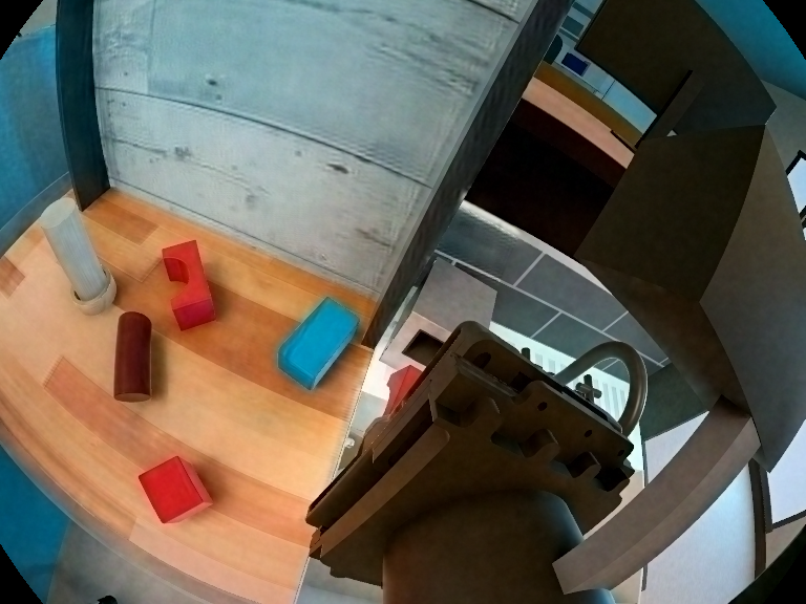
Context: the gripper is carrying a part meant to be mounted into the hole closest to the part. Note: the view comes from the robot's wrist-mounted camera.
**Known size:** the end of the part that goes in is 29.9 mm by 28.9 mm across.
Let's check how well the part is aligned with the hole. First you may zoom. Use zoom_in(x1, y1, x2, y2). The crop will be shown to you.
zoom_in(380, 290, 500, 410)
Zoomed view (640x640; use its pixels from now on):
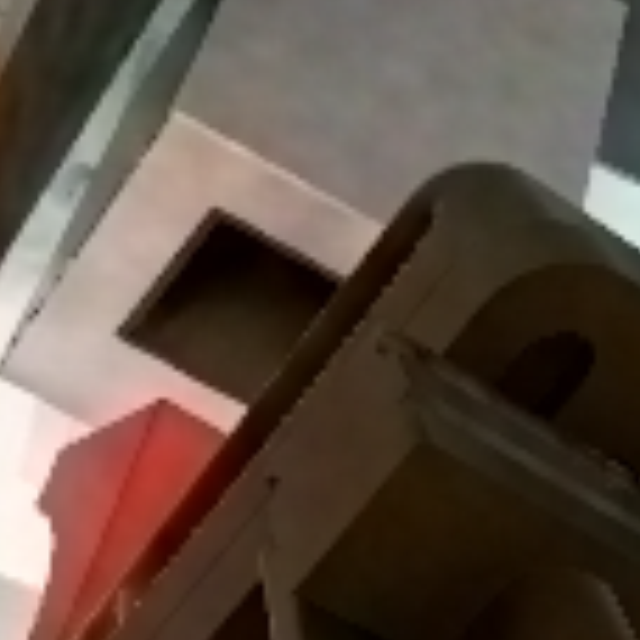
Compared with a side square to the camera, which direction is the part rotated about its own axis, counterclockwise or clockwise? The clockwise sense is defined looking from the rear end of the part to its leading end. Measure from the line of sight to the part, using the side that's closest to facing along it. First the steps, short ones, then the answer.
Across its leading end, its midline runs from [108, 420] to [314, 534]
Square to the camera, that would run from [96, 434] to [331, 522]
So it's rolled about 22° clockwise
Answer: Clockwise
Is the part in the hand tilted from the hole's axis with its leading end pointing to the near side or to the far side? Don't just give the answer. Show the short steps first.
Leading end at [213, 479]
10 mm back along its center line: [184, 553]
If it were straight, that would be at [186, 547]
The difference has a component of 6.4 px to the far side
At about 4.01 px/mm, that's 6.4 / 4.01 = 1.6 mm
Its rear end leans asin(1.6 / 10) = 9° that way, so its leading end points to the near side
Answer: Near side
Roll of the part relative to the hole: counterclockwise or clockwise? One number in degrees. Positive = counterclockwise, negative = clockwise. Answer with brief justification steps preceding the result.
Across its leading end, its midline runs from [108, 420] to [314, 534]
Matched to the hole, that would run from [101, 424] to [322, 530]
So it's rolled about 9° clockwise
Answer: -9
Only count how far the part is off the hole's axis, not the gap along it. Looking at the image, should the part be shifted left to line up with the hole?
No
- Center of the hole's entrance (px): [282, 341]
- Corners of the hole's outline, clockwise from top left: [220, 218], [450, 344], [336, 447], [128, 336]
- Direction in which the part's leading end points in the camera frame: [0.36, -0.76, 0.54]
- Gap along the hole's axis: 22.3 mm
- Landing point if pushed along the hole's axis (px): [269, 336]
